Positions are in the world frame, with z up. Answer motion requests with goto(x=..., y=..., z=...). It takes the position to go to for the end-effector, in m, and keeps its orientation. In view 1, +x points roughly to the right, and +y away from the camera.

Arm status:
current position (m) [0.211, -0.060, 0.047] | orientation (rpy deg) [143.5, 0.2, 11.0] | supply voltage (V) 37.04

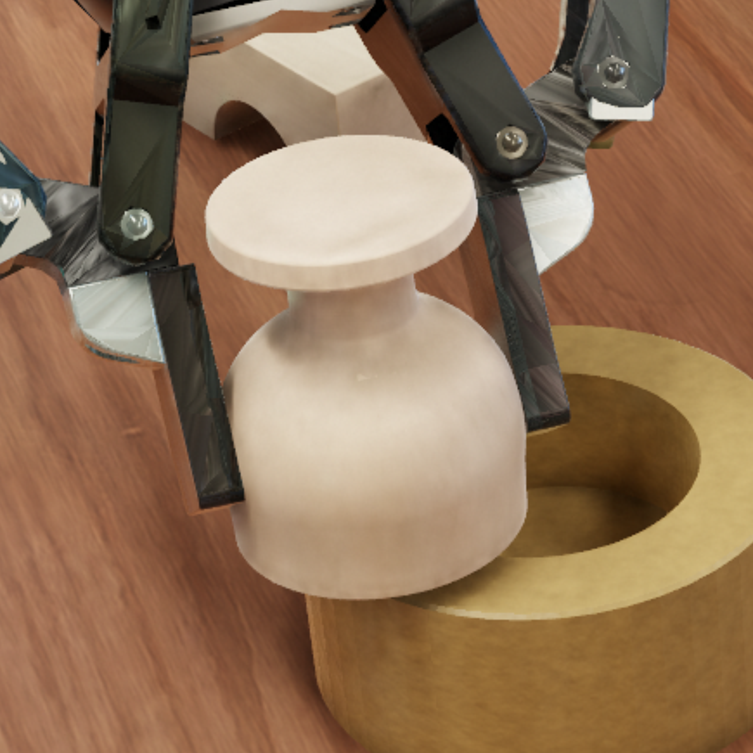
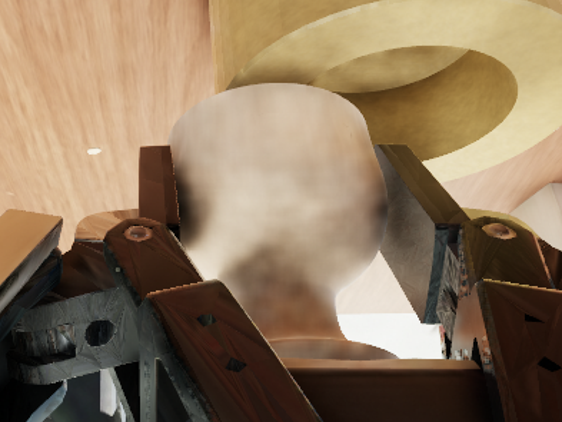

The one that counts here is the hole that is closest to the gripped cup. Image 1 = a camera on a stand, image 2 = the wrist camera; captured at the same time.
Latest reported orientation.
[143.5, 0.2, 11.0]
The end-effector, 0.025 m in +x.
goto(x=0.236, y=-0.060, z=0.047)
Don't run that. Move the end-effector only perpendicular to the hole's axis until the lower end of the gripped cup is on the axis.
goto(x=0.238, y=-0.047, z=0.047)
